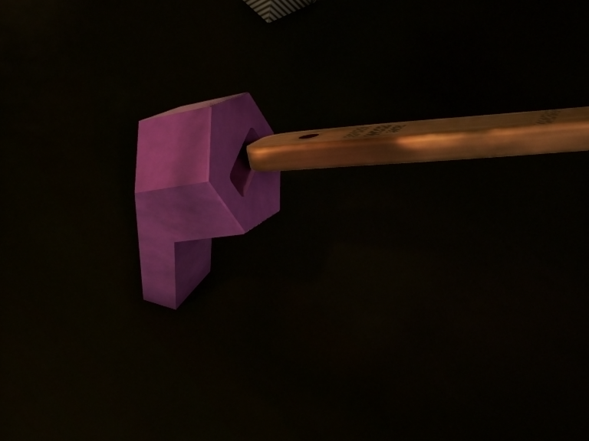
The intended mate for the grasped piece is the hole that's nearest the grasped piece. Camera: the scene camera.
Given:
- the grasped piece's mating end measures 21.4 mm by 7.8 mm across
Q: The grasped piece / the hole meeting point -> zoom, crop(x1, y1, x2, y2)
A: crop(180, 0, 490, 310)
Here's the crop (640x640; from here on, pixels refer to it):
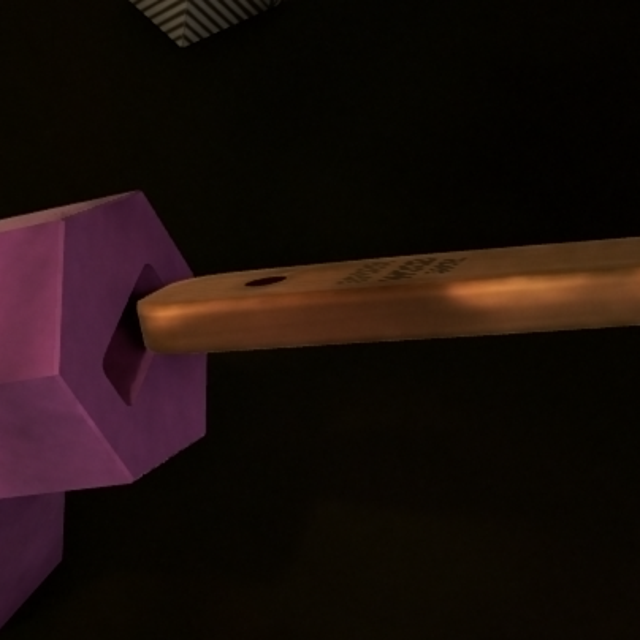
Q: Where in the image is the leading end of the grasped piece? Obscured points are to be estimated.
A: [151, 317]
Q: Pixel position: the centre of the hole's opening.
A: [138, 333]
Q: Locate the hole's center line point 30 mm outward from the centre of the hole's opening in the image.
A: [317, 303]
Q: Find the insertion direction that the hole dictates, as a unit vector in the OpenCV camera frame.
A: [-0.86, 0.10, 0.49]
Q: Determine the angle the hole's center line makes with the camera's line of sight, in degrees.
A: 58°
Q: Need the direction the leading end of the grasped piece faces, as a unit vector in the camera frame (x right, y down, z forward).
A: [-0.89, 0.05, 0.45]
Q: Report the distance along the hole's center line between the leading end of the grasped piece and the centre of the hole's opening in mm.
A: 1.3 mm
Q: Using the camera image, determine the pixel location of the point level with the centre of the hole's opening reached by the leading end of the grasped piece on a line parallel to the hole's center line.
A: [143, 318]
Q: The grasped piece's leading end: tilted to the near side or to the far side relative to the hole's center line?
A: Near side
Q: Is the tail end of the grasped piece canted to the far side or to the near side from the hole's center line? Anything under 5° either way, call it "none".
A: none
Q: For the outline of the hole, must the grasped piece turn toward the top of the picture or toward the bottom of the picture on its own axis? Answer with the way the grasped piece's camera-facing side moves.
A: Down
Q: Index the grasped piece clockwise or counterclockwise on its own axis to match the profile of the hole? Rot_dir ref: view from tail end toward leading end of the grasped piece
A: Counterclockwise
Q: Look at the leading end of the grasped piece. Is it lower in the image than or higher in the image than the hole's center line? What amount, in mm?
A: Higher, 2.0 mm
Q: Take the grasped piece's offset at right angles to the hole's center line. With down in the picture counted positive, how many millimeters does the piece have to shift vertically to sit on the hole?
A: 2.0 mm
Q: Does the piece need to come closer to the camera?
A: Yes.
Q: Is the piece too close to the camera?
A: No.
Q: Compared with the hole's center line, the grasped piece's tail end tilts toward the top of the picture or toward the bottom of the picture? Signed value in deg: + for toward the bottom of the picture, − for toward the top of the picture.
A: 3
